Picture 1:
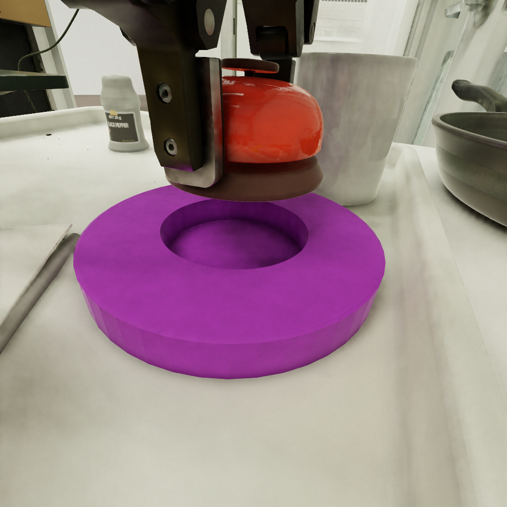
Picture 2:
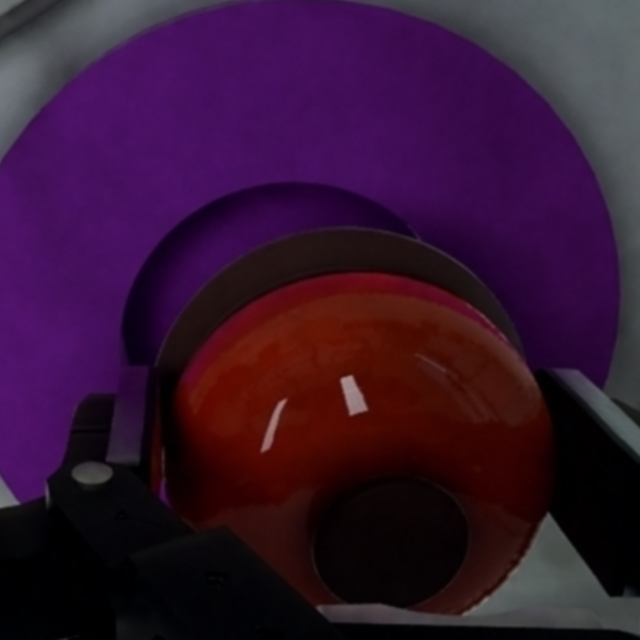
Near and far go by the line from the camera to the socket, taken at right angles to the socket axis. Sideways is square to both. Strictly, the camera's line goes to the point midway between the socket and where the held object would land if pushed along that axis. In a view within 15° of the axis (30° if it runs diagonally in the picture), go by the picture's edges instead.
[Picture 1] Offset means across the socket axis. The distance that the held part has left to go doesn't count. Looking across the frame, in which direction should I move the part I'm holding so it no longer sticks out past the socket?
To the left.
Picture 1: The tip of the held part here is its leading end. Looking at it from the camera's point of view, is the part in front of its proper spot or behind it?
behind
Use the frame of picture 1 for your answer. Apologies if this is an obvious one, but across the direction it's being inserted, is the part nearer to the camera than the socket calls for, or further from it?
further
